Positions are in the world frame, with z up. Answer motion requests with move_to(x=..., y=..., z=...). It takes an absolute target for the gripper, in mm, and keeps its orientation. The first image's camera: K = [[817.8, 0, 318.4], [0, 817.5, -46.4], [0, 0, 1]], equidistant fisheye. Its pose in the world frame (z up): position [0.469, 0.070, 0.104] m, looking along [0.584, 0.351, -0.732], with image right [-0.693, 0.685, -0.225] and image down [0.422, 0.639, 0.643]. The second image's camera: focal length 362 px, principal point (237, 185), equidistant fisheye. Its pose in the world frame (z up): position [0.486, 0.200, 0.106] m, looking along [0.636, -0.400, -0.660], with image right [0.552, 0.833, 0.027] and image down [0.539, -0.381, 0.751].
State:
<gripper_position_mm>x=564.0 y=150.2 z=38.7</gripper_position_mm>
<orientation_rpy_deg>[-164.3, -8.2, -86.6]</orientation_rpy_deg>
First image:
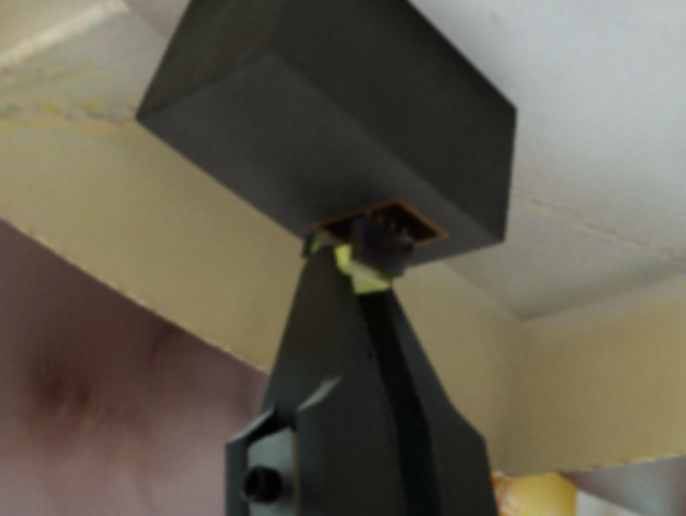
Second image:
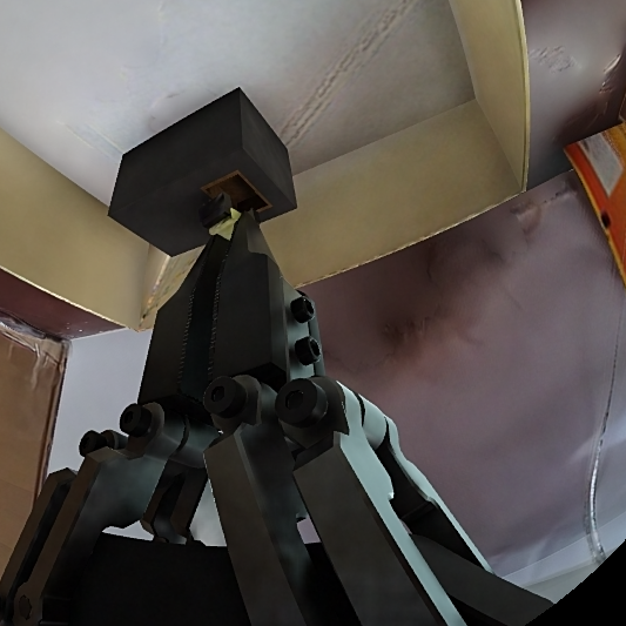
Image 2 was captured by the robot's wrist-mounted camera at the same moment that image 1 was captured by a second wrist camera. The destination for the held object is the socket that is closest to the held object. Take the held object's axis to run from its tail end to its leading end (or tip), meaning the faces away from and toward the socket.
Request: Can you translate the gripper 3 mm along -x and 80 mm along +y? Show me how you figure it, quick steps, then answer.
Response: Now at x=564.0 y=150.2 z=38.7
Move by x=-3.0 y=80.0 z=0.0
x: 564.0 - 3.0 = 561.0
y: 150.2 + 80.0 = 230.2
z: 38.7 + 0.0 = 38.7
=> move_to(x=561.0, y=230.2, z=38.7)
